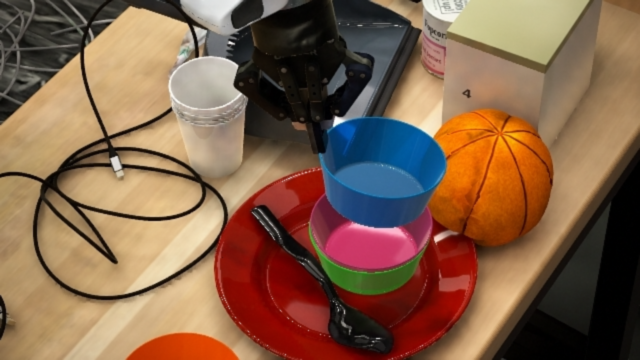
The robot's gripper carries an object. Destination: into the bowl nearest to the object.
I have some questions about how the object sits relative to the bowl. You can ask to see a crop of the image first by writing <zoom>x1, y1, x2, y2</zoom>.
<zoom>230, 110, 480, 360</zoom>
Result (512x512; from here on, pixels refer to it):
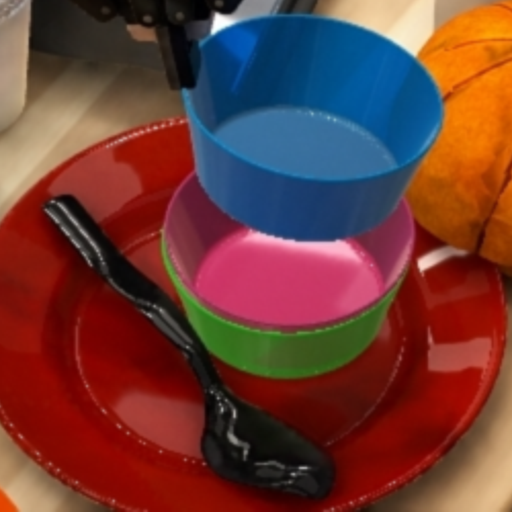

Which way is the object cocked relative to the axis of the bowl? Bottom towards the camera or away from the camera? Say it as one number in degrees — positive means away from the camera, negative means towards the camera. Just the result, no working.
-8.0

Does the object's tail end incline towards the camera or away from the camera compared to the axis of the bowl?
Away

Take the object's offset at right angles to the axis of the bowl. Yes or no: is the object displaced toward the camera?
Yes

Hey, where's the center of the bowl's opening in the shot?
(289, 230)

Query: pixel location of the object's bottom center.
(298, 176)

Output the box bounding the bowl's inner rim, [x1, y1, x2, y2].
[168, 141, 411, 323]

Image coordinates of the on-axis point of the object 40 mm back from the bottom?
(310, 109)

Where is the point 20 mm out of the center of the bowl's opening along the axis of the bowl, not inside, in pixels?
(289, 202)

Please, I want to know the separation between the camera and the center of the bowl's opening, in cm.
151.4 cm

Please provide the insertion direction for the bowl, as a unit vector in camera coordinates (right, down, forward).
[0.02, 0.68, 0.73]

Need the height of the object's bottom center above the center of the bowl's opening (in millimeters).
50.6 mm

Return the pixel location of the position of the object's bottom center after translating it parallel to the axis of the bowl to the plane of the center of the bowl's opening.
(298, 247)
